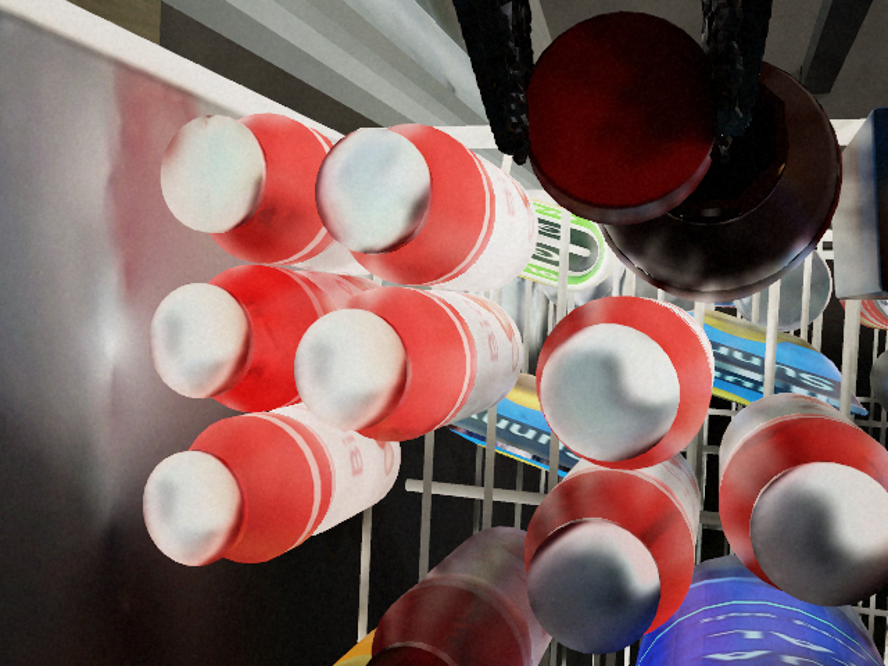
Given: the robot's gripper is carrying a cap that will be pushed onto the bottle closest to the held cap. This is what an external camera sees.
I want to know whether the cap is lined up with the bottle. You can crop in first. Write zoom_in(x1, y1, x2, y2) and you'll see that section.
zoom_in(378, 0, 888, 510)
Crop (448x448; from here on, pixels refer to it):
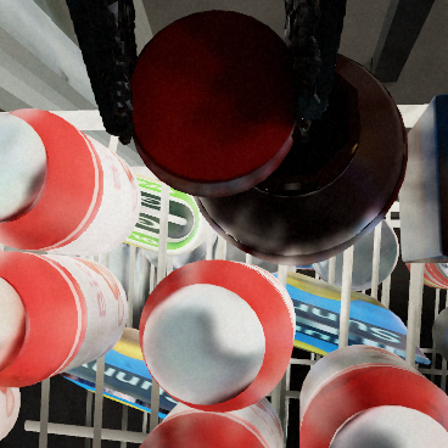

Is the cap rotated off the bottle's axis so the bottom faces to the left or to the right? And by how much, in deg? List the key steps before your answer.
Bottom at (213, 114)
10 mm back along its center line: (211, 103)
If it were straight, that would be at (206, 102)
The difference has a component of 5.0 px to the right
At about 5.85 px/mm, that's 5.0 / 5.85 = 0.9 mm
Its upper end leans asin(0.9 / 10) = 5° that way, so its bottom points to the left
Answer: 5° left

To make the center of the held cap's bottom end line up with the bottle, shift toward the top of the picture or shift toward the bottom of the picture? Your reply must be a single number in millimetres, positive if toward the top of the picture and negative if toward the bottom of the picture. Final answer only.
-1.5

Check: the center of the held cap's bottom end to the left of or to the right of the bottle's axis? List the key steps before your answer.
Bottom at (213, 114), bottle at (291, 122)
Gap along the axis ≈ 4.5 mm
Pushed straight on, it lands at (215, 119)
Its miss has a component of 76.5 px to the left
Scale that way ≈ 5.46 px/mm
Offset = 76.5 / 5.46 = 14.0 mm
Answer: left
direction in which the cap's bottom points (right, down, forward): [0.22, -0.04, 0.98]
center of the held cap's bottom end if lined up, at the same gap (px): (291, 117)
